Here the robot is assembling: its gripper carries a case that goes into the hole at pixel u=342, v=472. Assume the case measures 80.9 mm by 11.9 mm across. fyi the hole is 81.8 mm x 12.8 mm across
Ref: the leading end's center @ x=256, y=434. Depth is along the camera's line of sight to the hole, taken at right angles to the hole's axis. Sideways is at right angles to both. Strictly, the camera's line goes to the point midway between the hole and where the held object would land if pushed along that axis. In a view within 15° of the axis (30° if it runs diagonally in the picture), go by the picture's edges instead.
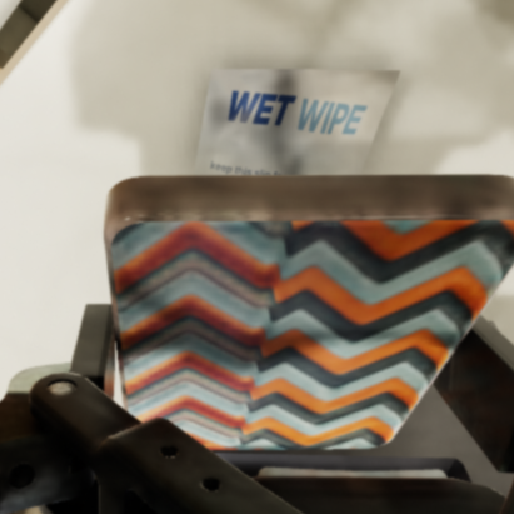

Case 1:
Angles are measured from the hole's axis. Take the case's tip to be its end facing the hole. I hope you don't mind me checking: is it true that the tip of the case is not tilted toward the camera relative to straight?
Yes
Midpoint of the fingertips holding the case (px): x=270, y=320
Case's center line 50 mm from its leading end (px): x=280, y=348
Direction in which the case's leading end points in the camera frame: [-0.01, 0.56, 0.83]
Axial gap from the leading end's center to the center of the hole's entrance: 5.5 mm
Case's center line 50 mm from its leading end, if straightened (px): x=287, y=310
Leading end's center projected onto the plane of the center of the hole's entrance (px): x=253, y=445
